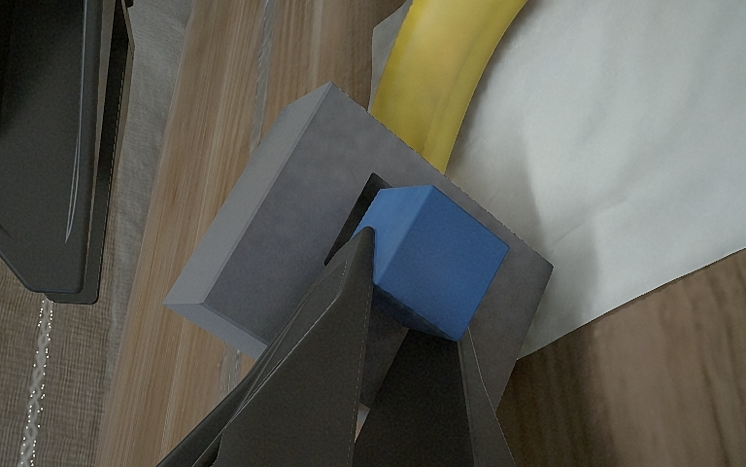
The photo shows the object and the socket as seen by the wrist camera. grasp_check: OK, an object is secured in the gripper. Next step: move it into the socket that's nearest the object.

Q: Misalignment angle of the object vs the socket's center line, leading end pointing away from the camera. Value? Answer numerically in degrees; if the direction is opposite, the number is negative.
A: 6
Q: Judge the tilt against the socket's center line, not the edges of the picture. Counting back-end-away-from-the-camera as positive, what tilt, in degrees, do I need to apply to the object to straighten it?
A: 6 degrees
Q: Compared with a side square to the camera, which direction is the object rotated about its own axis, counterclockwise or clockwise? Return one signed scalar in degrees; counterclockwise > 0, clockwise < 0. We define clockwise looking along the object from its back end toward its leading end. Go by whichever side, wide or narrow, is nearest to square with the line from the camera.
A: -27
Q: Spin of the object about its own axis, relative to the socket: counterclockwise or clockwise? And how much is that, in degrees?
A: 0°
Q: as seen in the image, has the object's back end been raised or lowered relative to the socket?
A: it's been lowered.
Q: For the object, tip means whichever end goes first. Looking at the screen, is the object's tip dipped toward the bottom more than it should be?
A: No
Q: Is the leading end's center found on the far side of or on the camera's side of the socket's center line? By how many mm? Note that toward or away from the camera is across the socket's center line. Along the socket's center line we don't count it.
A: 0.9 mm to the camera's side
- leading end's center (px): (392, 258)
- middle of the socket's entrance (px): (389, 246)
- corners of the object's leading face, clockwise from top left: (379, 187), (452, 243), (405, 328), (327, 275)
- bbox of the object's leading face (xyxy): [327, 187, 452, 328]
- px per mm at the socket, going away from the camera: 3.3
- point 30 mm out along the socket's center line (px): (462, 237)
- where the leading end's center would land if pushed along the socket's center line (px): (387, 259)
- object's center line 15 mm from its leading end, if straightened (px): (427, 255)
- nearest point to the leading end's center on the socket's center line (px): (394, 246)
